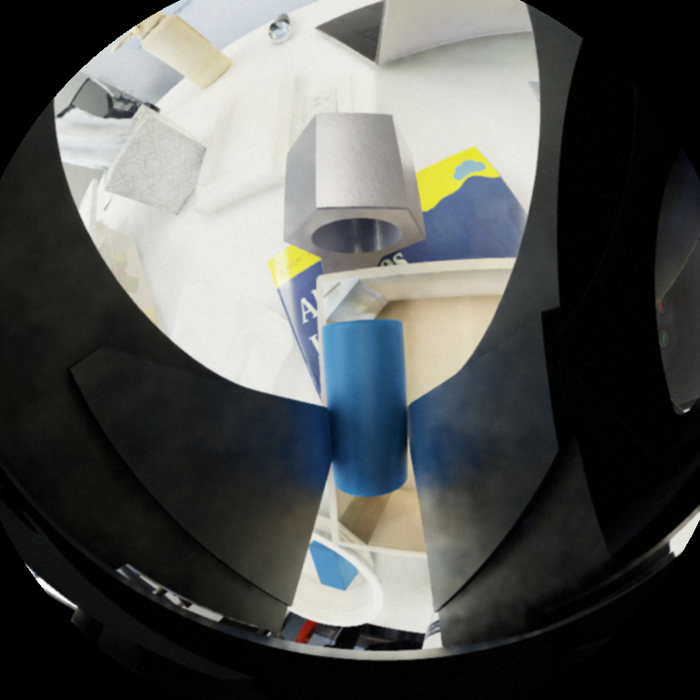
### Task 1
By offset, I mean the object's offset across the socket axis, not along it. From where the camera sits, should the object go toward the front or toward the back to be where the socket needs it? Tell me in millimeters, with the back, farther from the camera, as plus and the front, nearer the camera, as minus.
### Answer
-1.9 mm
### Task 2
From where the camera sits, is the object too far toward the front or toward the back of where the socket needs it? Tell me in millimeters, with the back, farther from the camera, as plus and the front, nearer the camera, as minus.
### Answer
+1.9 mm
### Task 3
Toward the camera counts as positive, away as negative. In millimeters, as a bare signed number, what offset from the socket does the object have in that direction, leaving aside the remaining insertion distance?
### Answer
-1.9
